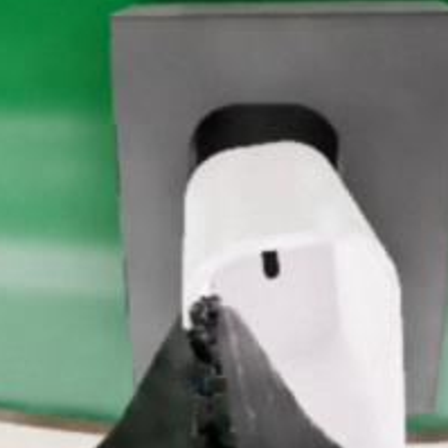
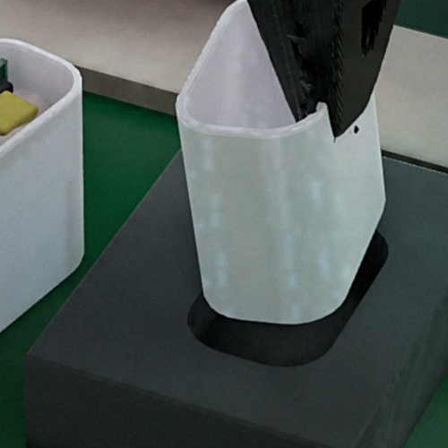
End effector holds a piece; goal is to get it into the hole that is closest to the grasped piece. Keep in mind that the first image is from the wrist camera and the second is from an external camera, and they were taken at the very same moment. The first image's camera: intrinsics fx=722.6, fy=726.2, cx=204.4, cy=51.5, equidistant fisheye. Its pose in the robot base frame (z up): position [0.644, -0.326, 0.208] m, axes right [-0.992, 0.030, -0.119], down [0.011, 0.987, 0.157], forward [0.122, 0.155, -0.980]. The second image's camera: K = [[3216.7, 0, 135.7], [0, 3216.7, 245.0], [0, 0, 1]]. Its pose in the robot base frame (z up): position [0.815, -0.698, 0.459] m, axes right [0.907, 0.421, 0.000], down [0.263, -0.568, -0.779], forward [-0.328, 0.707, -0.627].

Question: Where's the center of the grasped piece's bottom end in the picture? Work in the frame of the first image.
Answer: [270, 261]

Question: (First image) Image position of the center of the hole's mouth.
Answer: [264, 224]

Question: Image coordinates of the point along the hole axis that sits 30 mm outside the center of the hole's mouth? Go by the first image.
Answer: [255, 303]

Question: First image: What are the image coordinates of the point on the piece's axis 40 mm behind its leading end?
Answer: [300, 384]

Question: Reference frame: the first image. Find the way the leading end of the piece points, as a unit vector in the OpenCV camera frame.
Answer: [-0.01, -0.13, 0.99]

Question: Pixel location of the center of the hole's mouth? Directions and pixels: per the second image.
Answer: [289, 284]

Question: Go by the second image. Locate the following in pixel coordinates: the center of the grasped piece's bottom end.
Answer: [296, 249]

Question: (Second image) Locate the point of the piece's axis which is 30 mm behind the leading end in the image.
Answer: [279, 115]

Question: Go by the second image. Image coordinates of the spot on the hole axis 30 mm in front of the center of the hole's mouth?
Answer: [294, 153]

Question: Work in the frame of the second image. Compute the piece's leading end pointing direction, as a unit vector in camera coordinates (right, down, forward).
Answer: [0.13, 0.80, 0.59]

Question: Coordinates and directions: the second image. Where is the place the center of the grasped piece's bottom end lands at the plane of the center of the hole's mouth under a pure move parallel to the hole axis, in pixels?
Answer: [295, 264]

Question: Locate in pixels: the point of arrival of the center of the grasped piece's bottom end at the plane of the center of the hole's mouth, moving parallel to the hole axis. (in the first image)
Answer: [271, 253]

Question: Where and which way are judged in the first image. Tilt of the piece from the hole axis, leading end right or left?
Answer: Left

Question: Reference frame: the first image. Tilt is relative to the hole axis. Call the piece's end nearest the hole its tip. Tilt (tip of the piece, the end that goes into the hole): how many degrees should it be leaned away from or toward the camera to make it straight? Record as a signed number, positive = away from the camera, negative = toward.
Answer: -2°

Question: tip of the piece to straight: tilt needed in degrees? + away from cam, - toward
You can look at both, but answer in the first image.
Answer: -2°

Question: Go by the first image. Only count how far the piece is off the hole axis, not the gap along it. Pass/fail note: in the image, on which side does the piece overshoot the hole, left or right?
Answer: Right

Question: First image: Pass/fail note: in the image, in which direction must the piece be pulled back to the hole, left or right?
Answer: Left

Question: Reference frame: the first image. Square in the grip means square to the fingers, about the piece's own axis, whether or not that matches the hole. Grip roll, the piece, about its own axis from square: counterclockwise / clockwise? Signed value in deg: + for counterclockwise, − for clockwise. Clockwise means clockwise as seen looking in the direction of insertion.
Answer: 7

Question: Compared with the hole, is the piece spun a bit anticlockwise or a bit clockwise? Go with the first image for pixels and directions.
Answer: anticlockwise

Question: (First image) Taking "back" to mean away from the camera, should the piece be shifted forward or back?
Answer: forward
